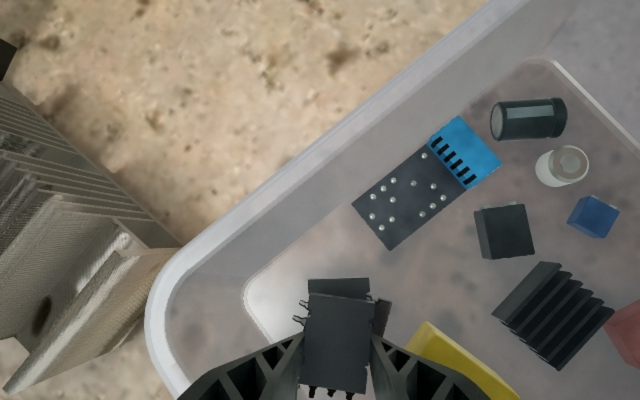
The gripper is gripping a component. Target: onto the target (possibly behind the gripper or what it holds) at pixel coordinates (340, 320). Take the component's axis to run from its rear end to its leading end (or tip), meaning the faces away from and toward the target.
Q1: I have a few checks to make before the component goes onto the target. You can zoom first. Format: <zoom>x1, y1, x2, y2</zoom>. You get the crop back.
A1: <zoom>180, 170, 410, 400</zoom>
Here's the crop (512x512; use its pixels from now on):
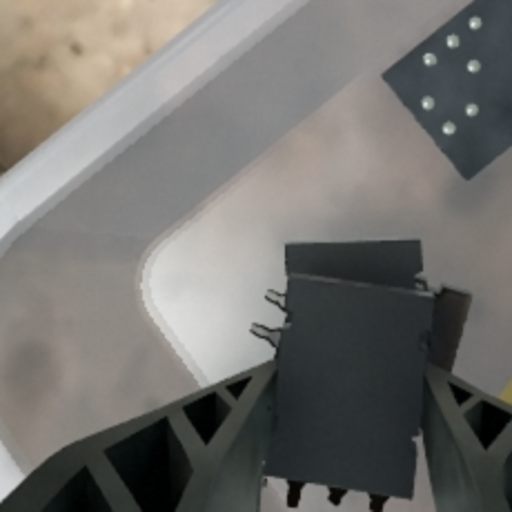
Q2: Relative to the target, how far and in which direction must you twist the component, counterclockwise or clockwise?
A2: Twist it 9.7° counterclockwise.
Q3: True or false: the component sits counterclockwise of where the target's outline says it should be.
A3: False.
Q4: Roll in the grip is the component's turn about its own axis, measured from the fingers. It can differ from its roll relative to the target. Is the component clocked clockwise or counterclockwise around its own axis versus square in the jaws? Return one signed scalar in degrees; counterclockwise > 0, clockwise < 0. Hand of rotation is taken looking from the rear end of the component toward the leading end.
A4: -7.1
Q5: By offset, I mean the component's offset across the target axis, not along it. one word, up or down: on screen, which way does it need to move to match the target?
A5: up
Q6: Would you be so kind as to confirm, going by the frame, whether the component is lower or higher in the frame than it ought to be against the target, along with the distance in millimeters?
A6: Lower, 5.1 mm
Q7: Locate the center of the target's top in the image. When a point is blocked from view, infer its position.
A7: (356, 334)
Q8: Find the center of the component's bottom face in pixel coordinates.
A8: (350, 377)
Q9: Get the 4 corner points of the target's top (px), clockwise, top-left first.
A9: (283, 243), (422, 238), (433, 428), (290, 430)
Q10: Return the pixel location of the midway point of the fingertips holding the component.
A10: (349, 376)
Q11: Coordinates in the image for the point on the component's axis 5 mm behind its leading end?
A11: (348, 386)
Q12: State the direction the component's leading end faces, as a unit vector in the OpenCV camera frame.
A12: [0.08, 0.12, 0.99]
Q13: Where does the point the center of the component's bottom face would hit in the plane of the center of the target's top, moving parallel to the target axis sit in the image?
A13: (351, 371)
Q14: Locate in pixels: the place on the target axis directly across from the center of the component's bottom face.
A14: (355, 338)
